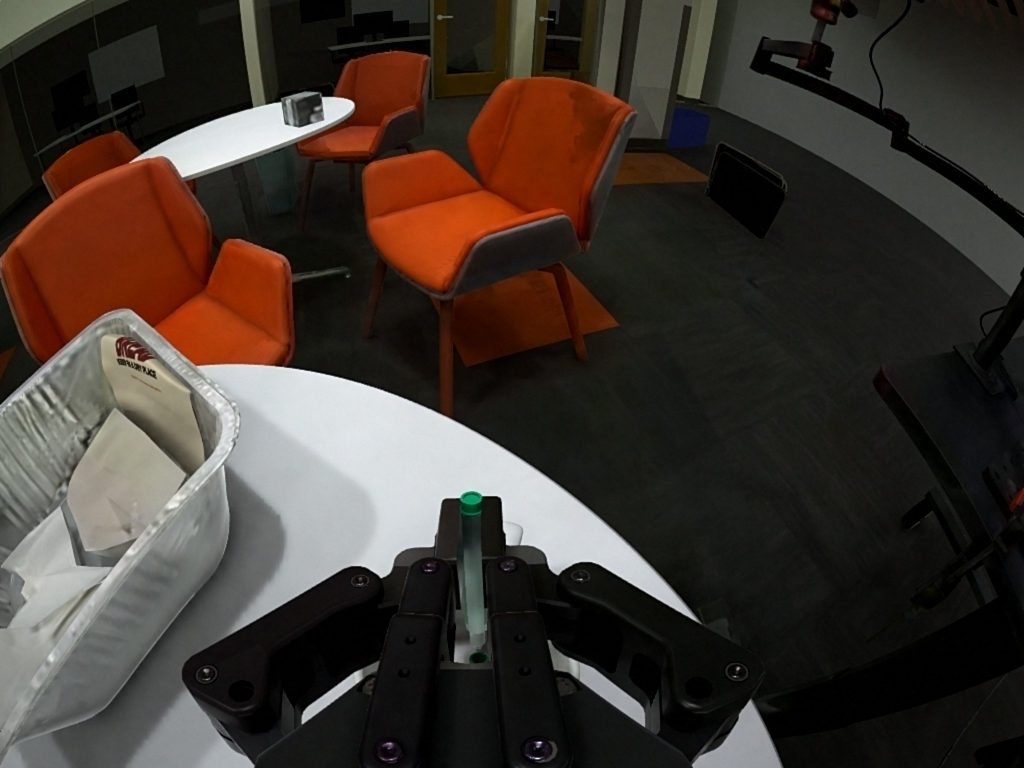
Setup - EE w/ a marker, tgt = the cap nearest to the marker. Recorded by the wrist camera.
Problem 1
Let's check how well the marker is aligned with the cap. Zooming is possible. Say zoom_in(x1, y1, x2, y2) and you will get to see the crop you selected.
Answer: zoom_in(440, 600, 540, 700)
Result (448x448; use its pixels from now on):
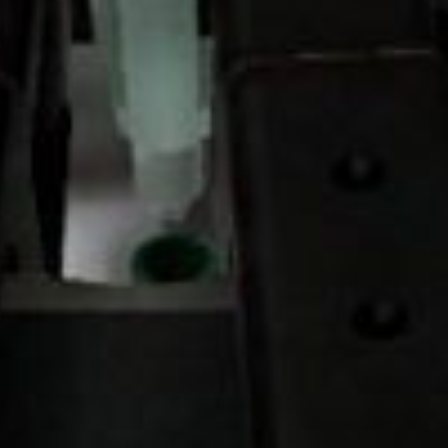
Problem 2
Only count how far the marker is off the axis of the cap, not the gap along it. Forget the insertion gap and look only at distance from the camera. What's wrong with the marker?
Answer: Too close to the camera.
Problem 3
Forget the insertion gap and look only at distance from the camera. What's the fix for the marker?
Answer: Move it away from the camera.
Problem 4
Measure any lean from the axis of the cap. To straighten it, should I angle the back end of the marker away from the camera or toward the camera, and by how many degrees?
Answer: Away from the camera, 8 degrees
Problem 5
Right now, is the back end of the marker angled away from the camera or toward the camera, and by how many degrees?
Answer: Toward the camera, 8 degrees
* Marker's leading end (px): [171, 225]
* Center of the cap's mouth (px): [175, 262]
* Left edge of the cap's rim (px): [142, 263]
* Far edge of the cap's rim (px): [174, 239]
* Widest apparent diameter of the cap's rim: 64 px
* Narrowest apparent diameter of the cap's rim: 46 px
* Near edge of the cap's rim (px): [176, 286]
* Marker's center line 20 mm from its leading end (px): [165, 122]
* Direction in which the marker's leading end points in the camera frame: [-0.02, 0.92, 0.39]
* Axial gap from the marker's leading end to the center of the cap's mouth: 9 mm
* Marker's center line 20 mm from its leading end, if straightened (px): [165, 102]
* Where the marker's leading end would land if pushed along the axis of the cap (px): [174, 276]
